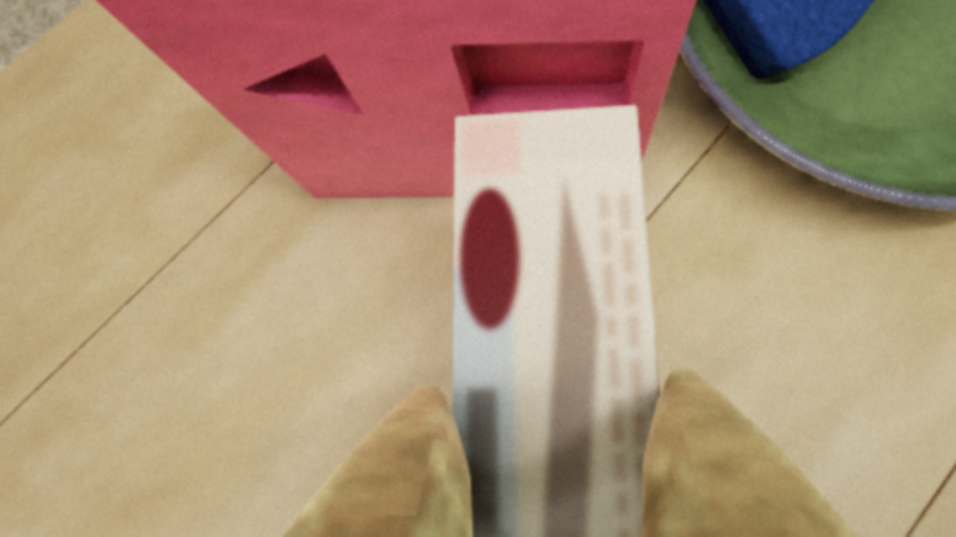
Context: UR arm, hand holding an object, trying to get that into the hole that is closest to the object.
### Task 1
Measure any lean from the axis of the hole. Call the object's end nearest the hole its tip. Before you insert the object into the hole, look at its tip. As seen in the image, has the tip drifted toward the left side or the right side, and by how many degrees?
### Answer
The left side, 2 degrees

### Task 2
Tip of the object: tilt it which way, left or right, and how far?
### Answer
2° to the right

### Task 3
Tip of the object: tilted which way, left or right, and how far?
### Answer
2° to the left

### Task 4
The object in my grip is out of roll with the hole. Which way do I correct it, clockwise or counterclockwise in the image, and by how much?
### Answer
Clockwise, by 3°.

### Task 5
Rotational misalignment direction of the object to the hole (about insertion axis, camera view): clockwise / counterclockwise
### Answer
counterclockwise

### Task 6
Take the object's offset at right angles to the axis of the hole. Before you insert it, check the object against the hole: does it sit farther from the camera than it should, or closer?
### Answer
Closer

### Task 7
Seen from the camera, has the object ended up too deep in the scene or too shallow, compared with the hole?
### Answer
Too shallow

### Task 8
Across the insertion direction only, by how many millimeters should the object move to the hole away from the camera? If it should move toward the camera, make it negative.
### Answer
+2.0 mm
